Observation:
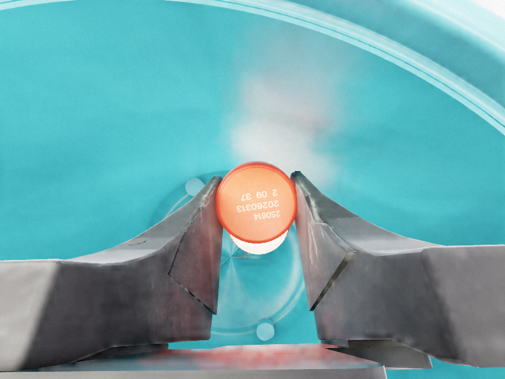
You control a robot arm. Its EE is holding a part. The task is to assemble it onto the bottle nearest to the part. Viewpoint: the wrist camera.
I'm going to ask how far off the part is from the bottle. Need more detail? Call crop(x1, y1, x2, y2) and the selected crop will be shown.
crop(130, 90, 350, 310)
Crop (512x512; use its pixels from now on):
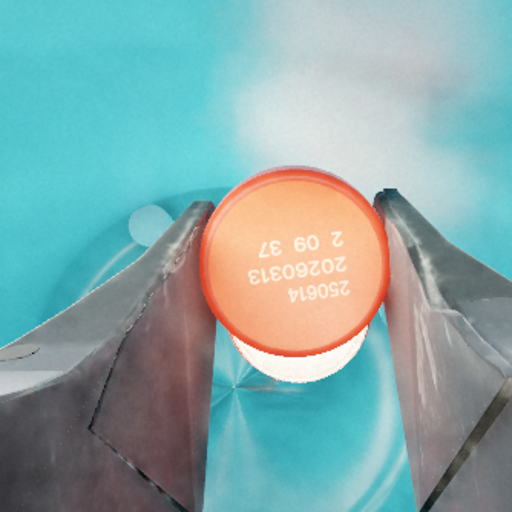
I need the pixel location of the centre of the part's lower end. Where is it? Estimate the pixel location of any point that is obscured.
(294, 255)
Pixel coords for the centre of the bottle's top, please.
(298, 314)
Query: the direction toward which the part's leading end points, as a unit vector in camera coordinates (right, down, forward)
[0.00, -0.16, 0.99]
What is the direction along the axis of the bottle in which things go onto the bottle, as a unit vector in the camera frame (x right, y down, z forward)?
[0.00, -0.01, 1.00]
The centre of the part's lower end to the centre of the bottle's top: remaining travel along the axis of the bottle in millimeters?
Hard to tell from nearly end-on: about 14 to 31 mm. A side view would help.
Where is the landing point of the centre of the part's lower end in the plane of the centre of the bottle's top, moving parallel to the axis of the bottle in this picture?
(292, 251)
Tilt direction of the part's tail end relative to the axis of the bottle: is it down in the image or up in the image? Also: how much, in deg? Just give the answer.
Down, 8.8 deg
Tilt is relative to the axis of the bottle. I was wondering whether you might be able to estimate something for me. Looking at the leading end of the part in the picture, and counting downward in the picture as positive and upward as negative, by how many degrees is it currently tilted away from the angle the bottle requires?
-8.8°
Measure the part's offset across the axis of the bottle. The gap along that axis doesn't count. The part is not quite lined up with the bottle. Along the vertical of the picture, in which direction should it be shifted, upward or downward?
Downward
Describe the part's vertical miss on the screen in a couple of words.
Too far up
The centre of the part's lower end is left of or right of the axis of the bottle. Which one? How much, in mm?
Left, 1.6 mm
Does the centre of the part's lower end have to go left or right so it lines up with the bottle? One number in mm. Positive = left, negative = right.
-1.6
